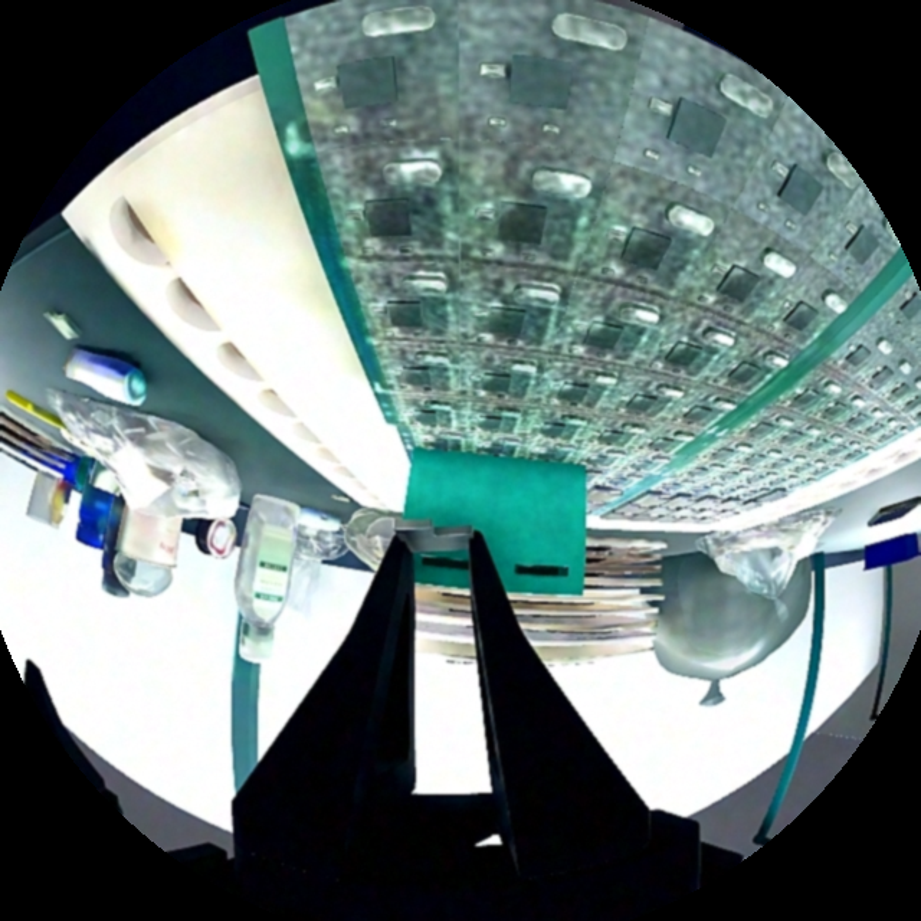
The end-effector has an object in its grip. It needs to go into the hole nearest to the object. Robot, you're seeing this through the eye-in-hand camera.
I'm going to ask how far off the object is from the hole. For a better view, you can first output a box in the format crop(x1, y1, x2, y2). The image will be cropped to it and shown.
crop(370, 460, 520, 610)
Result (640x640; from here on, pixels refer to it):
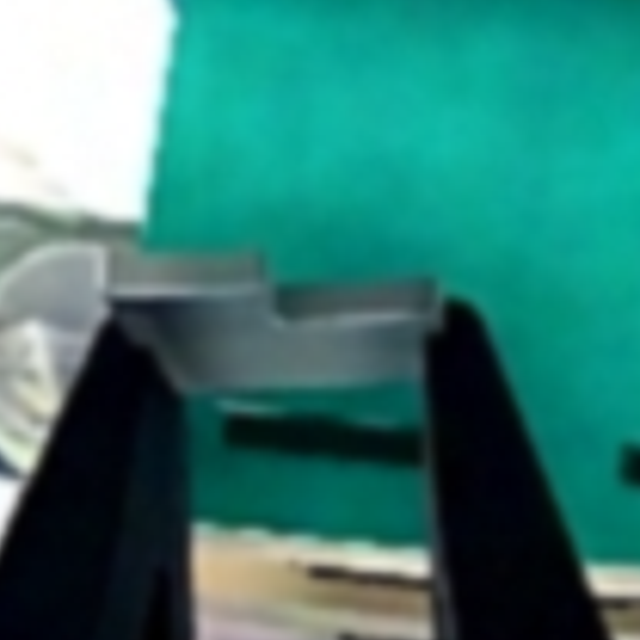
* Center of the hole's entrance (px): (330, 436)
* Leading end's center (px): (299, 372)
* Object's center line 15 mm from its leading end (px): (278, 299)
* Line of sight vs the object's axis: 16.4°
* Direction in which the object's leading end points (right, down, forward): [0.02, 0.51, 0.86]

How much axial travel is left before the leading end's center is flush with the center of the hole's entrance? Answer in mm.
Unclear when looking along the axis: roughly 17 to 30 mm. A look from the side would help.
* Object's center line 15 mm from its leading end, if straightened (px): (286, 348)
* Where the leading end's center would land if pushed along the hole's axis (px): (311, 397)

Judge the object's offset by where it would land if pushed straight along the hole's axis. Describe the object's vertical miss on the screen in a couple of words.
Too far up

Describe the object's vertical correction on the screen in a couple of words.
Move it down

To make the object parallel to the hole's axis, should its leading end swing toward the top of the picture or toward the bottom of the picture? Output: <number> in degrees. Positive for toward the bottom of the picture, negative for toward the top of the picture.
-10.5

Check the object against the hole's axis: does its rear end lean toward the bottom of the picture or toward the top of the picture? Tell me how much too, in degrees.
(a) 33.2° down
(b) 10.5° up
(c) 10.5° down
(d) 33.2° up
b

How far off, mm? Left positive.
2 mm

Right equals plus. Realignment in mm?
2 mm

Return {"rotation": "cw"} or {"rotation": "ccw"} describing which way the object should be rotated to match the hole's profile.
{"rotation": "cw"}

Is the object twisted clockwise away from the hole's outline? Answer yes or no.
No
